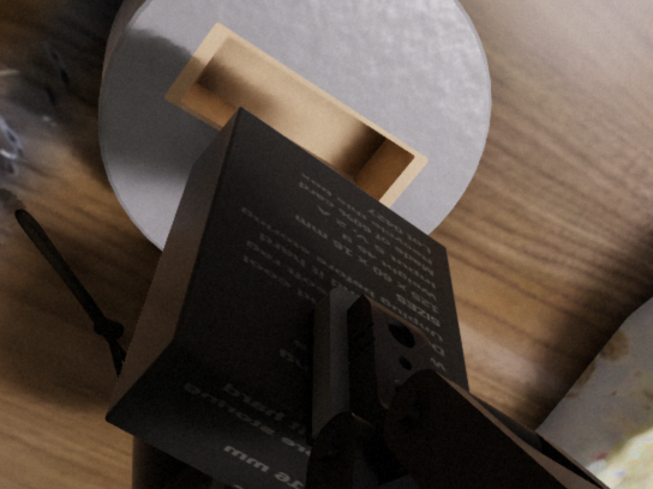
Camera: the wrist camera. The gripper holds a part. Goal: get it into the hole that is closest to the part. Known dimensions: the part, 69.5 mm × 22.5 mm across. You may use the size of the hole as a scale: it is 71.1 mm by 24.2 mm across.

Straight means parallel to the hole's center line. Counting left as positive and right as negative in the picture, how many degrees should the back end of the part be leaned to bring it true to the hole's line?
-11°
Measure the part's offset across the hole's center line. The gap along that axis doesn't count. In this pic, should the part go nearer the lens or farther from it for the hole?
Nearer
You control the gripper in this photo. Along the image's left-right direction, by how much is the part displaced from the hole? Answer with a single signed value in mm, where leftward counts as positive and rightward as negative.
+2.0 mm
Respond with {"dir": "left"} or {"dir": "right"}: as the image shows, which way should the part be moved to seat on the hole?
{"dir": "right"}
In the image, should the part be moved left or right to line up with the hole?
Right
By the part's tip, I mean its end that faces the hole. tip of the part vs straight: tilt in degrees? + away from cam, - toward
+3°
